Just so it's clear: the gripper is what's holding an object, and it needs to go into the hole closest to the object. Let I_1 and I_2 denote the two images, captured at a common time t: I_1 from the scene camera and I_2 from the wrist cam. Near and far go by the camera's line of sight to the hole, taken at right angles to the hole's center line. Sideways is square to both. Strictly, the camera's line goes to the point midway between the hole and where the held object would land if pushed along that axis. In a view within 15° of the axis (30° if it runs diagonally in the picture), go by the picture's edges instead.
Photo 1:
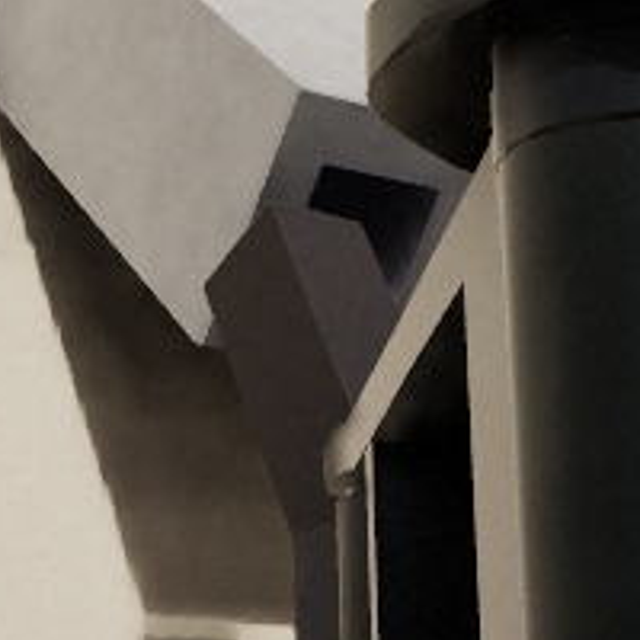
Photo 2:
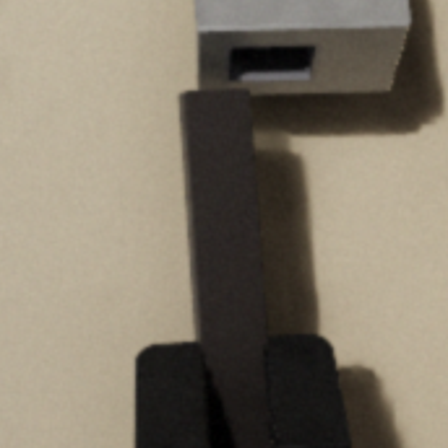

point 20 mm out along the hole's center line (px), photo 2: (281, 228)
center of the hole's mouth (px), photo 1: (357, 241)
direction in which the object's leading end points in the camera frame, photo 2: [-0.05, -0.99, 0.13]
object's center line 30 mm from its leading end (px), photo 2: (227, 348)
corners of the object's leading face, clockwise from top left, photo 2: (177, 91), (183, 90), (250, 87), (241, 88)
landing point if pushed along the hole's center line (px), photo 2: (212, 68)
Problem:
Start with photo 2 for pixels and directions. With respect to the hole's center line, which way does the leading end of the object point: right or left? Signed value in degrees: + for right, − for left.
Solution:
-1
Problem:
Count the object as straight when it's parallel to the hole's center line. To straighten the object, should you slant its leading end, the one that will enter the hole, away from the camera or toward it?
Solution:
away
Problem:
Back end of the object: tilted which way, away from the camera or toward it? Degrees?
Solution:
Away from the camera, 21°
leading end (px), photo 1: (281, 252)
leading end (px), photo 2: (213, 89)
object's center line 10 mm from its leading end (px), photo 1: (321, 357)
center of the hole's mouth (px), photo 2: (271, 64)
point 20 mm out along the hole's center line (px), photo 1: (485, 363)
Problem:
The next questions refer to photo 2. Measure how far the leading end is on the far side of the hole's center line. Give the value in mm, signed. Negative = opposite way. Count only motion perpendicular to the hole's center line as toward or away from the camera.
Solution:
0.6
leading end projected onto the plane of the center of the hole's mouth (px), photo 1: (266, 236)
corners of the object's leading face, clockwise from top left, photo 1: (268, 196), (362, 221), (294, 305), (199, 284)
